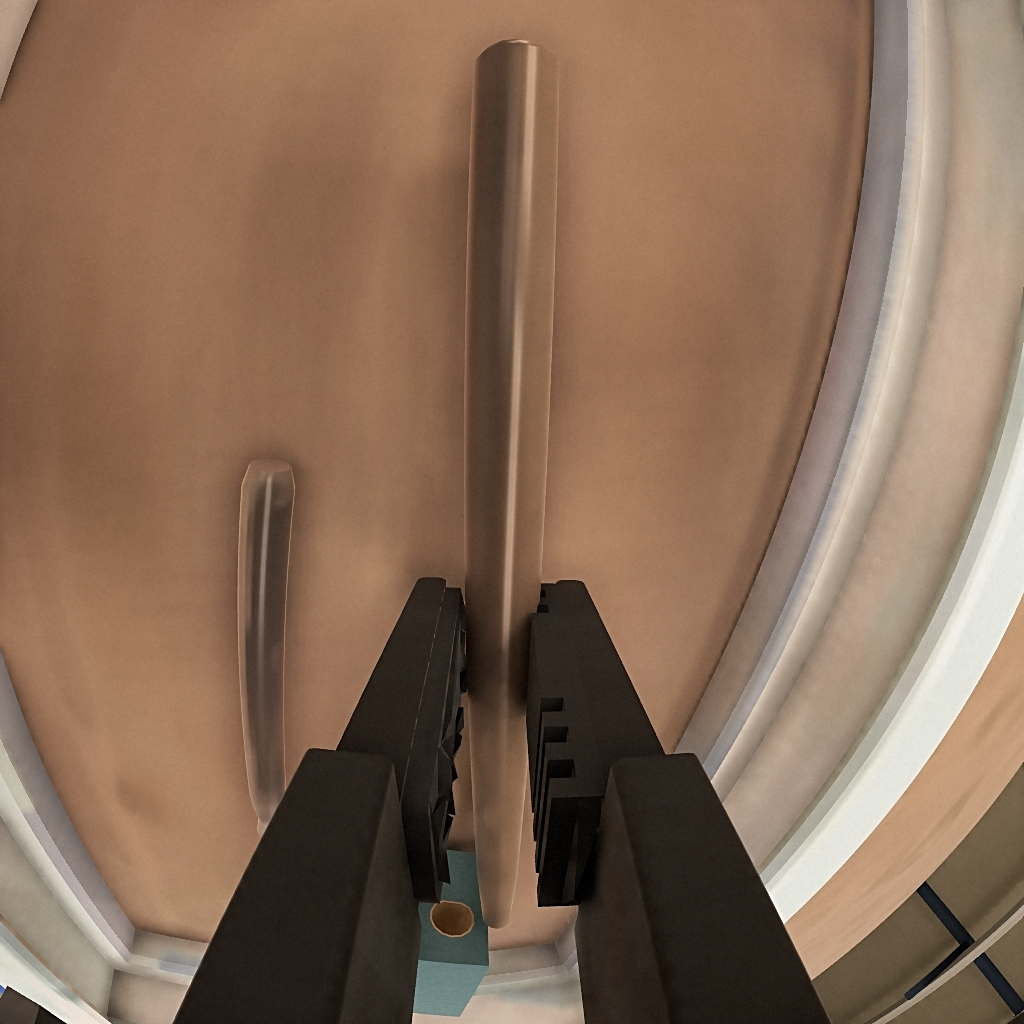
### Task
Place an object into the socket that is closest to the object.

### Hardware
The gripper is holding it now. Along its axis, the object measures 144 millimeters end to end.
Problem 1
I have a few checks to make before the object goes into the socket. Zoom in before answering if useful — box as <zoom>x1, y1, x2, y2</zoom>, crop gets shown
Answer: <zoom>400, 780, 610, 990</zoom>
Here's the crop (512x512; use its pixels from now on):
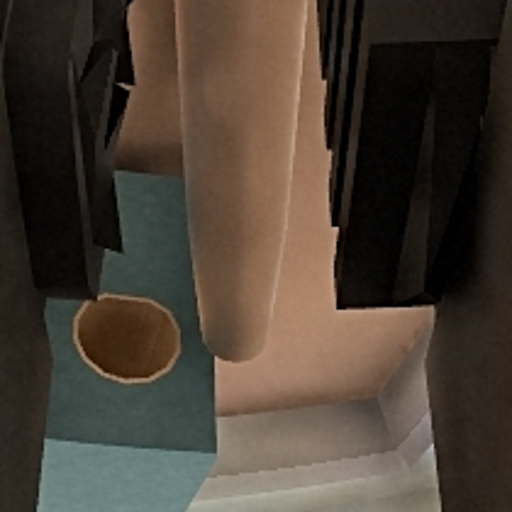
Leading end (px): [235, 341]
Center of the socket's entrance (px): [126, 336]
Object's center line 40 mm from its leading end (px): [238, 73]
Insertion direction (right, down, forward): [-0.21, 0.92, 0.32]
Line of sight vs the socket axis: 28 degrees
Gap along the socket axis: 3.0 mm
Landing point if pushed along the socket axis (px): [228, 355]
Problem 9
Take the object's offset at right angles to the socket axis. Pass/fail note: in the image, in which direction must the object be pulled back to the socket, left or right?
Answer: Left
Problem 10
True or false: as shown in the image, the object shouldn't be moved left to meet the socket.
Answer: False
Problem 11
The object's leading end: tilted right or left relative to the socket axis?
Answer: Right
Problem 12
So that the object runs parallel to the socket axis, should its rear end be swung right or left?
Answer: Right
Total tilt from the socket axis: 11 degrees
